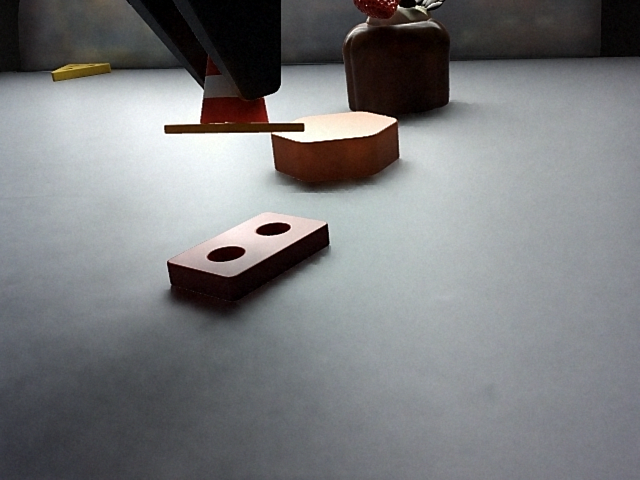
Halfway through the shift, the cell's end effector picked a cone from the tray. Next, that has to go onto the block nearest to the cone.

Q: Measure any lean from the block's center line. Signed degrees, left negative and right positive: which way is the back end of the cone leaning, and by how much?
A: +6°
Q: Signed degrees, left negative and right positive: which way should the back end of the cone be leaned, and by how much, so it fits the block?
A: -6°
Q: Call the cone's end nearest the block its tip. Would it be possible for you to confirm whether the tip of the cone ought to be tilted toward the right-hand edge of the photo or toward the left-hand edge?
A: It ought to be tilted toward the right-hand edge.
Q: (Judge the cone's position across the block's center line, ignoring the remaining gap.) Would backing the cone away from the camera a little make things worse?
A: Yes
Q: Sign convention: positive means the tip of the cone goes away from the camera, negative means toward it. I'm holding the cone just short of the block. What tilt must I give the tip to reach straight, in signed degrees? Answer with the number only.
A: 12
